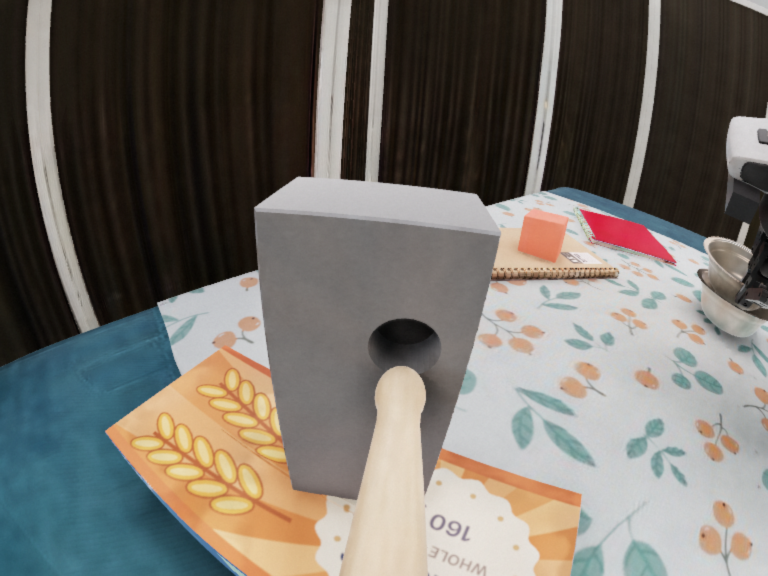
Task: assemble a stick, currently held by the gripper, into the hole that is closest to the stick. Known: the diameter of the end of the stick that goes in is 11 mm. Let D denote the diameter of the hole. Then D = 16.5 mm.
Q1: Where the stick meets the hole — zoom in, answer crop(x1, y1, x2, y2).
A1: crop(280, 250, 560, 530)
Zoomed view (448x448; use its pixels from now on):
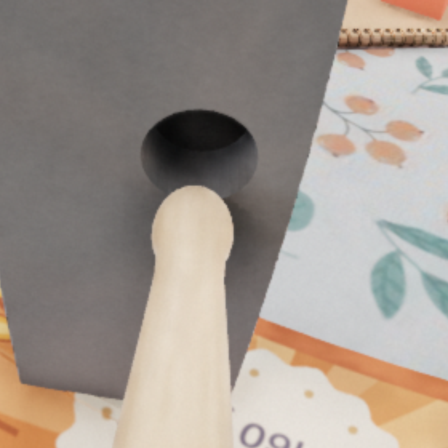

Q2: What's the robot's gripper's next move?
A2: Tilt the stick's back end 8 degrees toward the camera, pivoting on its leading end. Shift the stick 0.006 m toward the camera. Then push it straight in.

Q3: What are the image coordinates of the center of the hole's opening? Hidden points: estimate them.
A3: (199, 158)

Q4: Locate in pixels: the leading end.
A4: (195, 193)

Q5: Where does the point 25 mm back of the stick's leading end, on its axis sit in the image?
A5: (182, 350)

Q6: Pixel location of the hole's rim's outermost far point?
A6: (196, 202)

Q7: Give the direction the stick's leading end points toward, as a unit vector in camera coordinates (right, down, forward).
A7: [0.09, -0.59, 0.80]

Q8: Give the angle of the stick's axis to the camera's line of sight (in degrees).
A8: 49 degrees

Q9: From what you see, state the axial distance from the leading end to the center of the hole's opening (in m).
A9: 0.001 m

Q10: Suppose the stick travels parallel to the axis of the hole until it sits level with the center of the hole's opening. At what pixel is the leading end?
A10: (195, 189)
